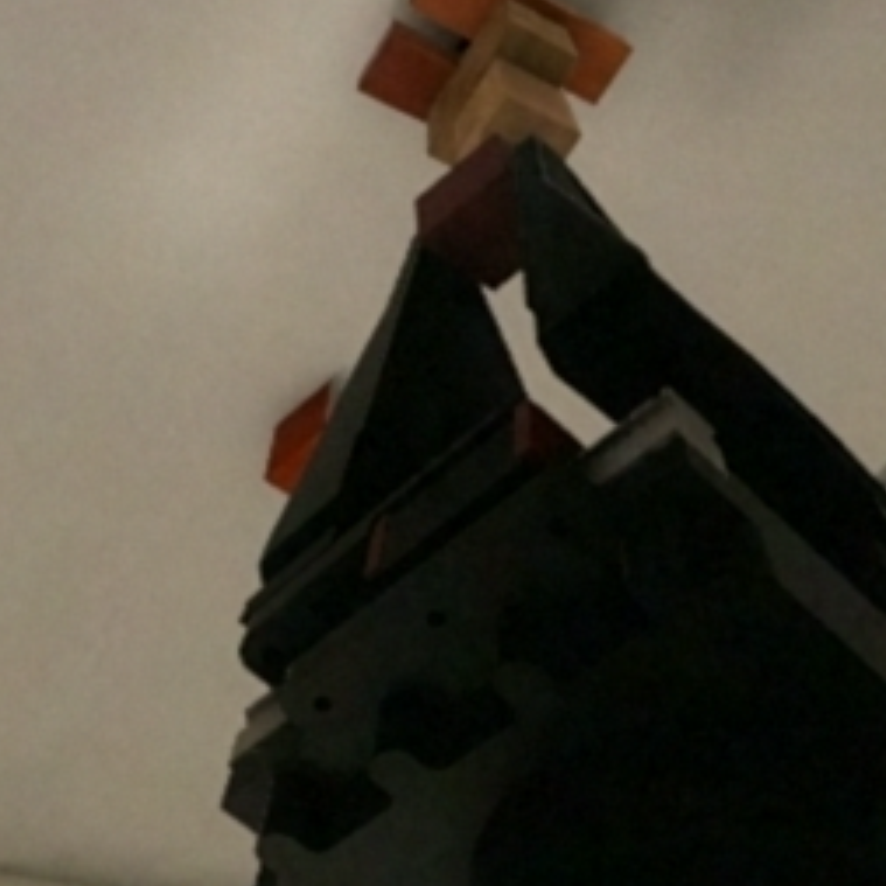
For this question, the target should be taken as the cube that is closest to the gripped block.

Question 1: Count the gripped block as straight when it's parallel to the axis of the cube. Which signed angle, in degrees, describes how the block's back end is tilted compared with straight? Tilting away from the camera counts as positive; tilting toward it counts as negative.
+8°
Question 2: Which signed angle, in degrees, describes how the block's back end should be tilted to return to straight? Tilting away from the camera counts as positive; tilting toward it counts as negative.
-8°
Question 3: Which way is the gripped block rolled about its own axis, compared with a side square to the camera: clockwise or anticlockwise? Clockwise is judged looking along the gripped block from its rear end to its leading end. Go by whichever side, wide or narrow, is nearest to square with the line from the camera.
Anticlockwise
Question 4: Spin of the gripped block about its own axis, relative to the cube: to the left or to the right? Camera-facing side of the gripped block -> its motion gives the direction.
Right
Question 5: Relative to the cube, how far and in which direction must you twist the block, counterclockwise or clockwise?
Twist it 16° counterclockwise.
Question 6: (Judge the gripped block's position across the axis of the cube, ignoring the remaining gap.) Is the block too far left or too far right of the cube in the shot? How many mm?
Left, 10.9 mm
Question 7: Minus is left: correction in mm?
10.9 mm
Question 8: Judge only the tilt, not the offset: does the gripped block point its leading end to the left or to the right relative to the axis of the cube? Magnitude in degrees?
Left, 2°
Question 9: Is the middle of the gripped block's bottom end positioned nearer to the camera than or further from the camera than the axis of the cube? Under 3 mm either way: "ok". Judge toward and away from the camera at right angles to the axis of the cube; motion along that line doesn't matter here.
Nearer
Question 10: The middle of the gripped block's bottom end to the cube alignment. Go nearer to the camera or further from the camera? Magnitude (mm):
Further, 7.8 mm
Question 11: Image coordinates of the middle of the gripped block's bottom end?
(490, 193)
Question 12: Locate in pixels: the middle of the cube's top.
(520, 153)
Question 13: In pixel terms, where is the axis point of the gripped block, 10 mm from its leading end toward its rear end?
(496, 220)
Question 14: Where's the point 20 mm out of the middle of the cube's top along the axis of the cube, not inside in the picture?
(530, 191)
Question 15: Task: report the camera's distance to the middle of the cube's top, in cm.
21.5 cm
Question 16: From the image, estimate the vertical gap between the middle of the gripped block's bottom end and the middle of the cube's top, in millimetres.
27.7 mm
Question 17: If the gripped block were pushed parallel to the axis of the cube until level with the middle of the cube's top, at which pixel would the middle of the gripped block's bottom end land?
(482, 139)
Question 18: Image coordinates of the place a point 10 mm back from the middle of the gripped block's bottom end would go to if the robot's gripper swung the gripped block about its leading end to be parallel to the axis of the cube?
(493, 216)
